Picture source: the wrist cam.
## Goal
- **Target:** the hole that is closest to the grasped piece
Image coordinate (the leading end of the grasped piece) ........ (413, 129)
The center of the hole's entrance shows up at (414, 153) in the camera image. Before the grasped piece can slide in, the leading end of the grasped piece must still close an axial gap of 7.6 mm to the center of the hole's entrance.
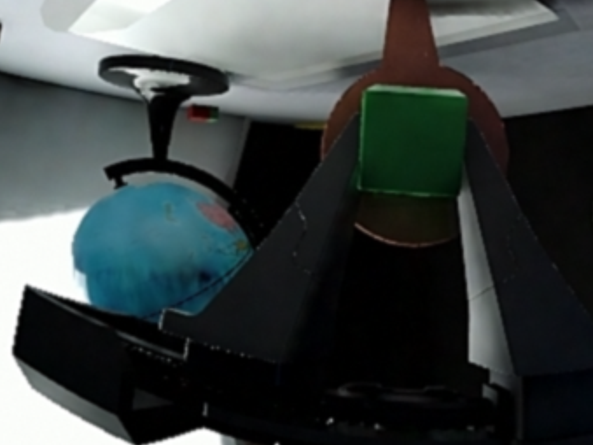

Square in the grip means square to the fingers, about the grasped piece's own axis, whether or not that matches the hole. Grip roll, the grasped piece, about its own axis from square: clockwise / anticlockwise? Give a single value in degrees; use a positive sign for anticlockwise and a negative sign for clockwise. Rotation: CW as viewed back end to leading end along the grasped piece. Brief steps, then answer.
Across its leading end, its midline runs from (371, 126) to (456, 132)
Square in the fingers, that would run from (371, 126) to (456, 131)
So it's rolled about 1° clockwise
Answer: -1
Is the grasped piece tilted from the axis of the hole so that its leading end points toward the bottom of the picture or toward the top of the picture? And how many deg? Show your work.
Leading end at (413, 129)
20 mm back along its center line: (412, 140)
If it were straight, that would be at (413, 123)
The difference has a component of 17.1 px toward the bottom of the picture
At about 3.67 px/mm, that's 17.1 / 3.67 = 4.7 mm
Its back end leans asin(4.7 / 20) = 14° that way, so its leading end points toward the top of the picture
Answer: up, 14°
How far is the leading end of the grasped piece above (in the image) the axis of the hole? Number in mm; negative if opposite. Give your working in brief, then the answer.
Leading end at (413, 129), hole at (414, 153)
Gap along the axis ≈ 7.6 mm
Pushed straight in, it lands at (414, 131)
Its miss has a component of 21.8 px toward the top of the picture
Scale that way ≈ 2.97 px/mm
Offset = 21.8 / 2.97 = 7.3 mm
Answer: 7.3
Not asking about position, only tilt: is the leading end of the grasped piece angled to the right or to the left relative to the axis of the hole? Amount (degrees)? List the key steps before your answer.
Leading end at (413, 129)
20 mm back along its center line: (412, 140)
If it were straight, that would be at (413, 123)
The difference has a component of 0.8 px to the left
At about 3.7 px/mm, that's 0.8 / 3.7 = 0.2 mm
Its back end leans asin(0.2 / 20) = 1° that way, so its leading end points to the right
Answer: right, 1°
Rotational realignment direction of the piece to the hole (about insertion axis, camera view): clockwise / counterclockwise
counterclockwise
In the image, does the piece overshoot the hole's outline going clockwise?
Yes.
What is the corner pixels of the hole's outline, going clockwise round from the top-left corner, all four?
(369, 111), (455, 107), (461, 193), (372, 197)
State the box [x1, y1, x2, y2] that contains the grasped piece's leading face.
[369, 84, 459, 172]
